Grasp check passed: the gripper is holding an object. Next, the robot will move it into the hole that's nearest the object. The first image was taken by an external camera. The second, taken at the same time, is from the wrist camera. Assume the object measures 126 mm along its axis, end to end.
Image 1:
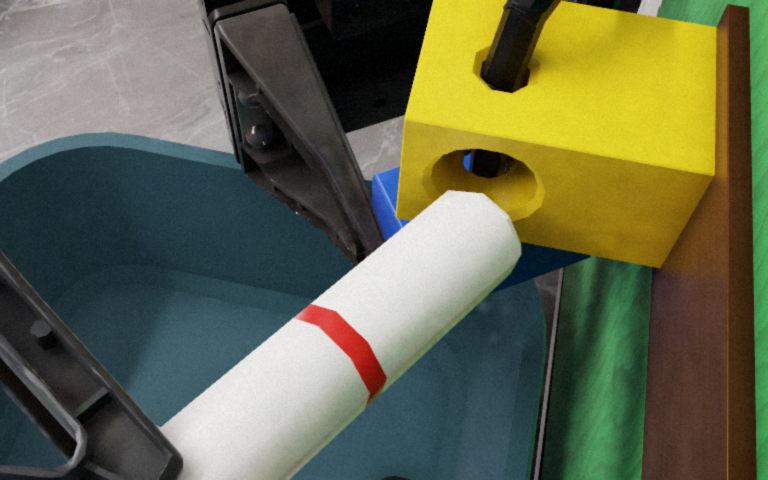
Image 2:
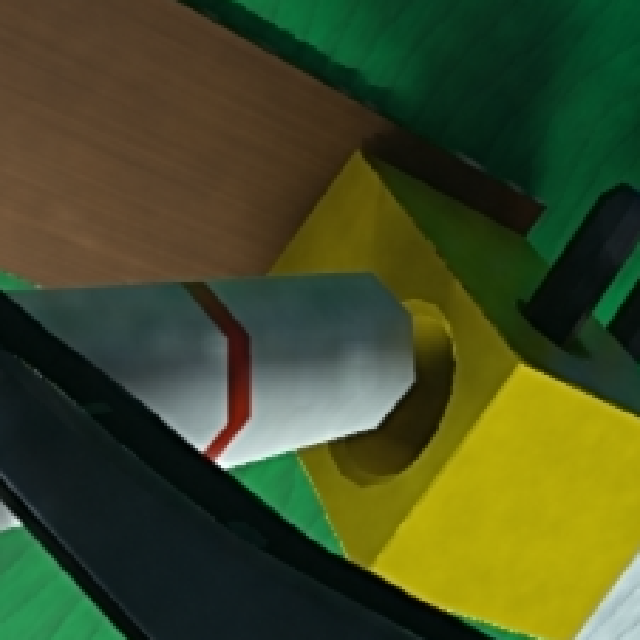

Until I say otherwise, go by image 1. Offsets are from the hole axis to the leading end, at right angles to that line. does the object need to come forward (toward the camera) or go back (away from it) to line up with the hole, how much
forward, 2.5 mm
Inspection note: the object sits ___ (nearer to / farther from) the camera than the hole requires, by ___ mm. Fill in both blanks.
Farther from, 2.5 mm
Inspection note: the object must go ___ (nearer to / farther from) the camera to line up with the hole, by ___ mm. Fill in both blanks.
Nearer to, 2.5 mm
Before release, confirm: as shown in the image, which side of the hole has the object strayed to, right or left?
Right
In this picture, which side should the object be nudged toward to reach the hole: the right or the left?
It should be nudged toward the left.
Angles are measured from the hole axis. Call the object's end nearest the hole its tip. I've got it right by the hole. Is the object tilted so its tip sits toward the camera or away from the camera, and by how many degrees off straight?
Tip away from the camera, 4°
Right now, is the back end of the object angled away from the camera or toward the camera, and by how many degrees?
Toward the camera, 4 degrees
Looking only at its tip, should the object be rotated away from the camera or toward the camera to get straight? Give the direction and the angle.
Toward the camera, 4°
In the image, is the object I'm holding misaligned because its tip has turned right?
Yes
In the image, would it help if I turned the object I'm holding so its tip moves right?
No
